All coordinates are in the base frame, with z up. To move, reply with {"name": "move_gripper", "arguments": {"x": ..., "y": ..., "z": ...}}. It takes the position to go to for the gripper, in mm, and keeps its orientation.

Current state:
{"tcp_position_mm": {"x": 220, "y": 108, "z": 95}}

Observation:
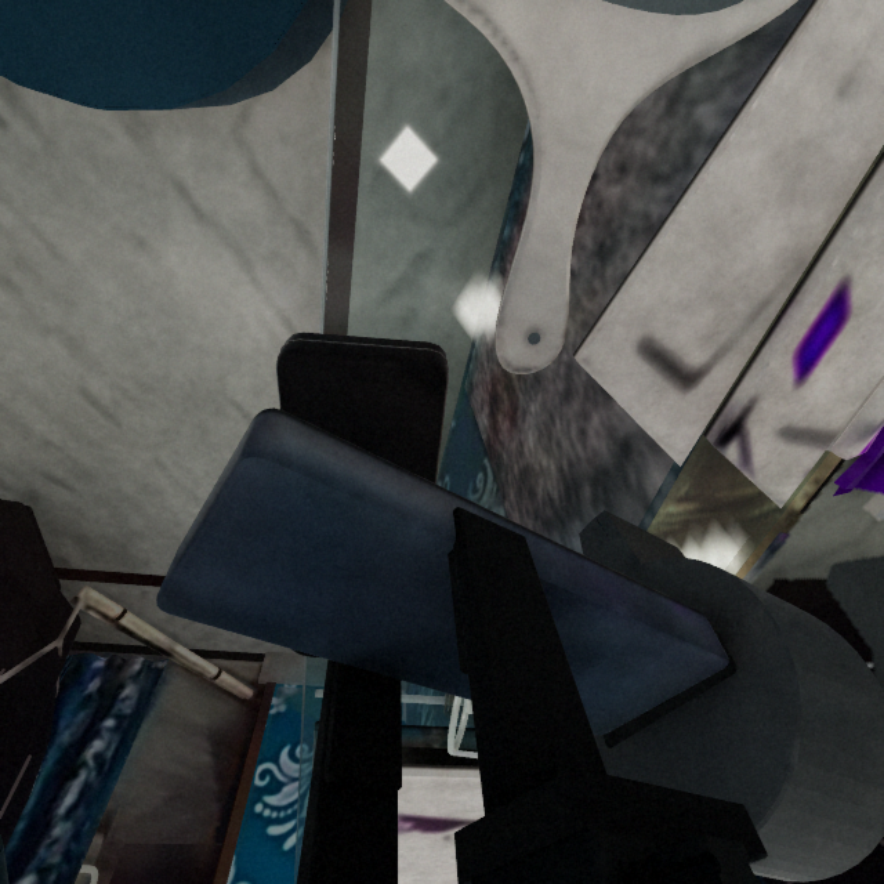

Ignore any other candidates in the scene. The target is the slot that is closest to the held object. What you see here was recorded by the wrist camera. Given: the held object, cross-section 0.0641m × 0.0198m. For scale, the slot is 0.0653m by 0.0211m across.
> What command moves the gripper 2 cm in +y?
{"name": "move_gripper", "arguments": {"x": 220, "y": 128, "z": 95}}
